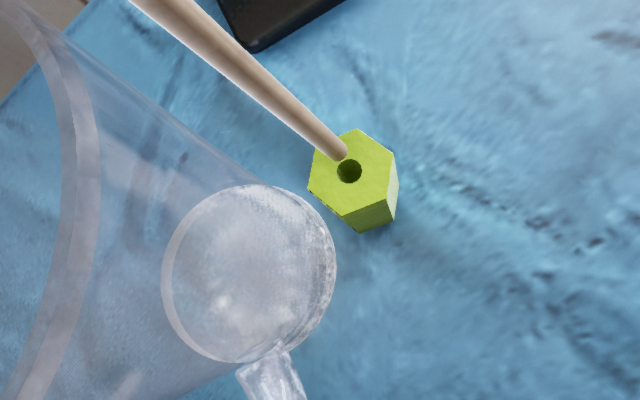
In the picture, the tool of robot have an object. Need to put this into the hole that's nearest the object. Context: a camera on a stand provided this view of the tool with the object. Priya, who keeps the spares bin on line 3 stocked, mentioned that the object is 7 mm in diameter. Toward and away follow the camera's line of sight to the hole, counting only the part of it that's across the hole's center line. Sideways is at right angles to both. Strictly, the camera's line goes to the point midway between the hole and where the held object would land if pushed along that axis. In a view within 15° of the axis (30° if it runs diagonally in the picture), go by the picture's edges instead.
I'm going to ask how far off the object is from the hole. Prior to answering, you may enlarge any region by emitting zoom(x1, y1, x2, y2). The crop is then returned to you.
zoom(290, 100, 390, 200)
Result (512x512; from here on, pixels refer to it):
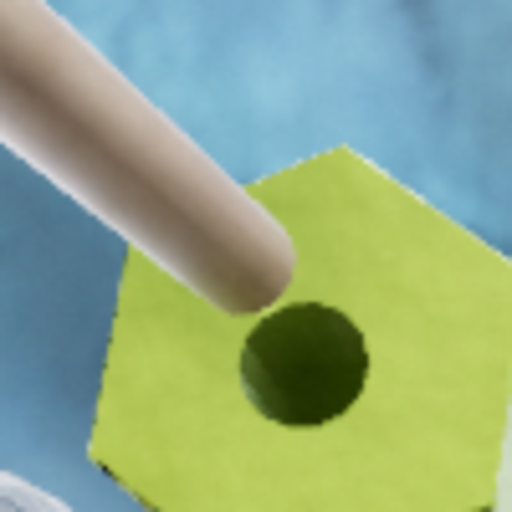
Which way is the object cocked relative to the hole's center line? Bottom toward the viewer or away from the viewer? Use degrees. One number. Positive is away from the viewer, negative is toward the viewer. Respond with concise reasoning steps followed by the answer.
If it were straight, the object would be seen about 22° from end-on
It's seen about 28° from end-on
Its top leans 28 - 22 = 6° away from the viewer, so its bottom points toward the viewer
Answer: -6
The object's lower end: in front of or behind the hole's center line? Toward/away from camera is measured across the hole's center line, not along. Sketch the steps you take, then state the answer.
Bottom at [249, 268], hole at [303, 364]
Gap along the axis ≈ 10.4 mm
Pushed straight in, it lands at [276, 315]
Its miss has a component of 55.6 px away from the viewer
Scale that way ≈ 13.23 px/mm
Offset = 55.6 / 13.23 = 4.2 mm
Answer: behind
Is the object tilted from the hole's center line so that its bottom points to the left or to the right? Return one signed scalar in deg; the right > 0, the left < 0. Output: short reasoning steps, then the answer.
Bottom at [249, 268]
20 mm back along its center line: [125, 161]
If it were straight, that would be at [184, 154]
The difference has a component of 54.3 px to the left
At about 17.45 px/mm, that's 54.3 / 17.45 = 3.1 mm
Its top leans asin(3.1 / 20) = 9° that way, so its bottom points to the right
Answer: 9
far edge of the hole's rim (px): [272, 310]
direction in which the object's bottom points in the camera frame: [0.40, 0.20, 0.89]
